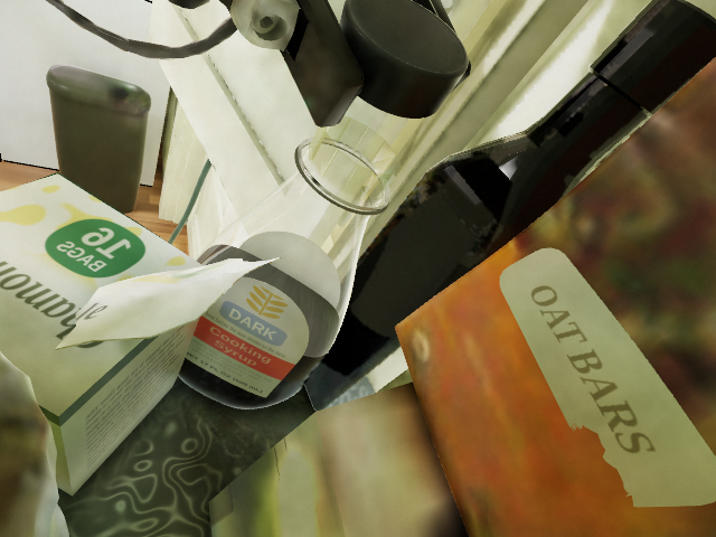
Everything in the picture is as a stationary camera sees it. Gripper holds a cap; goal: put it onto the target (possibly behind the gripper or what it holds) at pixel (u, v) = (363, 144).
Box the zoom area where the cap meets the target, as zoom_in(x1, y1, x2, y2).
zoom_in(290, 0, 520, 230)
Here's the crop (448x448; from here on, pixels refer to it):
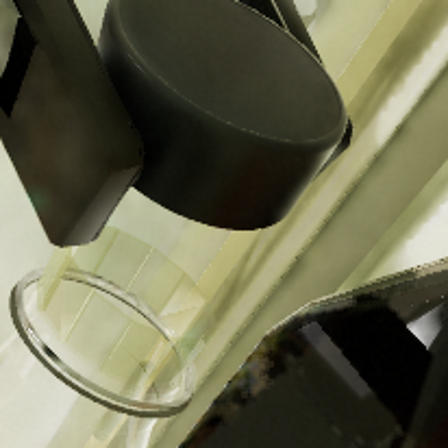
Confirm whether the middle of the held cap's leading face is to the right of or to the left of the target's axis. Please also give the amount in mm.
4 mm left
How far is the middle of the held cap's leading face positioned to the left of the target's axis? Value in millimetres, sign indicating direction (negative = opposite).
4
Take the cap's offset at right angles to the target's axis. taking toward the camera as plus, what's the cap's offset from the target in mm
-2 mm
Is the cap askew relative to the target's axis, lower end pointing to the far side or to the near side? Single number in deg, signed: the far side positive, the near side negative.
13.1
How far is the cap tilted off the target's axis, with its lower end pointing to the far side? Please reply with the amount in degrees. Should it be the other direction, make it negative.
13.1
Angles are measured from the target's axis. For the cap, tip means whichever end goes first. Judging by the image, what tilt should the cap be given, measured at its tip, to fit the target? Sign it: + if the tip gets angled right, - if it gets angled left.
-4.8°
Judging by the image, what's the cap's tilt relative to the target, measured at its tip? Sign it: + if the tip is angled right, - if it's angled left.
4.8°
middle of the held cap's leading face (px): (192, 150)
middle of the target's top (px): (144, 280)
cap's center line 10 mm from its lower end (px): (219, 92)
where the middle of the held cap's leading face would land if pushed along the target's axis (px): (126, 262)
